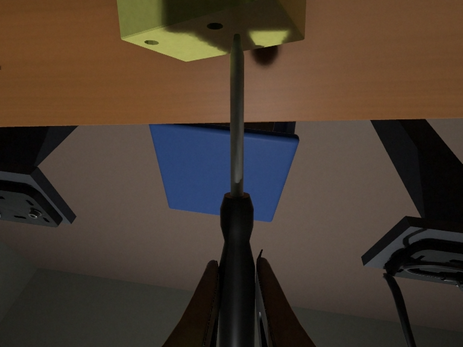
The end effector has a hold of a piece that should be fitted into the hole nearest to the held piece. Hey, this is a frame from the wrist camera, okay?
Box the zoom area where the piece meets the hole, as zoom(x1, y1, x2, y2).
zoom(170, 0, 290, 120)
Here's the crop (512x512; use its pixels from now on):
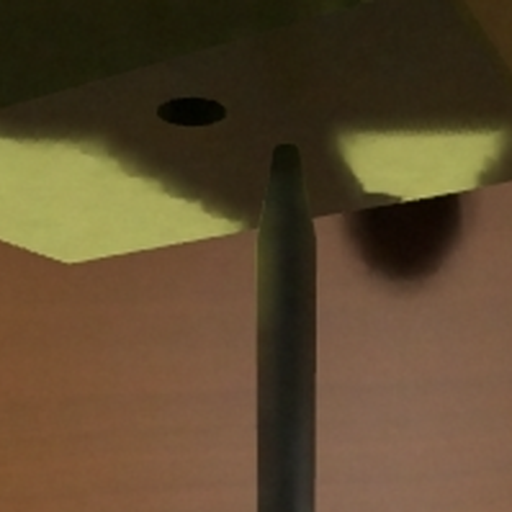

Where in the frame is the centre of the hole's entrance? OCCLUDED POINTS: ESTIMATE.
(191, 112)

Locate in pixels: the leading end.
(286, 148)

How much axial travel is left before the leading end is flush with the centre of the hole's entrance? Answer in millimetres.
2.7 mm

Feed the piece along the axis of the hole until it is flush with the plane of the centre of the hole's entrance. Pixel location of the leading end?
(285, 110)

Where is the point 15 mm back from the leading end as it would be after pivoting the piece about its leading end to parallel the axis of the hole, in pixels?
(288, 350)

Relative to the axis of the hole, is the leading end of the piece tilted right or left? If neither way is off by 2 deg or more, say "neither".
neither

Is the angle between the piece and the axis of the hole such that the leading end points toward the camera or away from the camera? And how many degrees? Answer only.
Away, 1 deg
